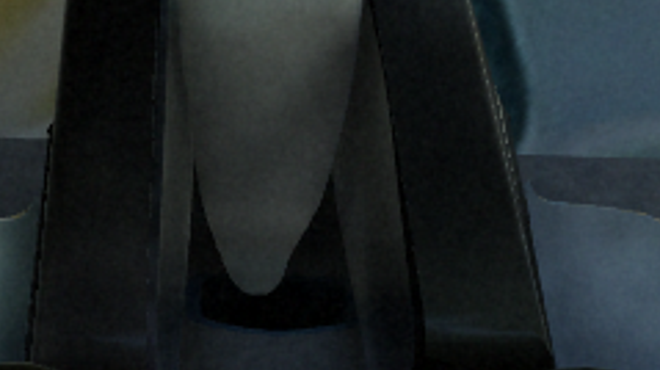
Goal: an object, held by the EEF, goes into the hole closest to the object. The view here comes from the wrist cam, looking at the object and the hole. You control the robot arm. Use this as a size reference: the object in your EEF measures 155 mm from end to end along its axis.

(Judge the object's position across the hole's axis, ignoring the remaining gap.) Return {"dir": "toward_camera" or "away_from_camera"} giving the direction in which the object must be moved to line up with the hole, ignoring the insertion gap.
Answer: {"dir": "toward_camera"}
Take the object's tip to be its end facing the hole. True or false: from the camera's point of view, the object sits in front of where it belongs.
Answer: False
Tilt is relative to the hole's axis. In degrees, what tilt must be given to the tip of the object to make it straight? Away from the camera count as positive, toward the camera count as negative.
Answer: +2°
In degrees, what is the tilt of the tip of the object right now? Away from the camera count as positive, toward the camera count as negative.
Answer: -2°
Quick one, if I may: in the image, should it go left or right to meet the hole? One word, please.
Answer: right
